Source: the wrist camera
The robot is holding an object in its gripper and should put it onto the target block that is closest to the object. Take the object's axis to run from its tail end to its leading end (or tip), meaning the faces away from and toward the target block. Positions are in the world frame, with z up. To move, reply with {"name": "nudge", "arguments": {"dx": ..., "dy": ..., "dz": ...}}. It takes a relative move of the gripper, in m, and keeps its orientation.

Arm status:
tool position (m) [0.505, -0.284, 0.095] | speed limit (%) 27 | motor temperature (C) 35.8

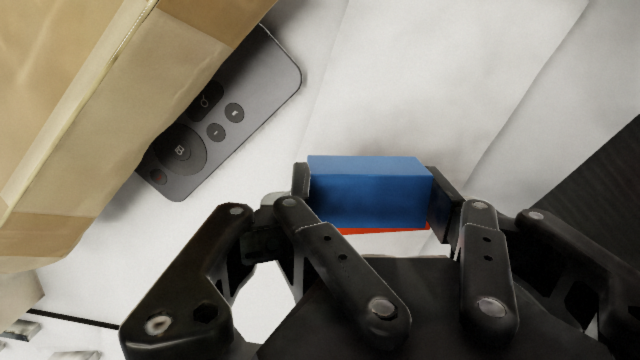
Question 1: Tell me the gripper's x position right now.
0.505 m
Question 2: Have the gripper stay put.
{"name": "nudge", "arguments": {"dx": 0.000, "dy": 0.000, "dz": 0.000}}
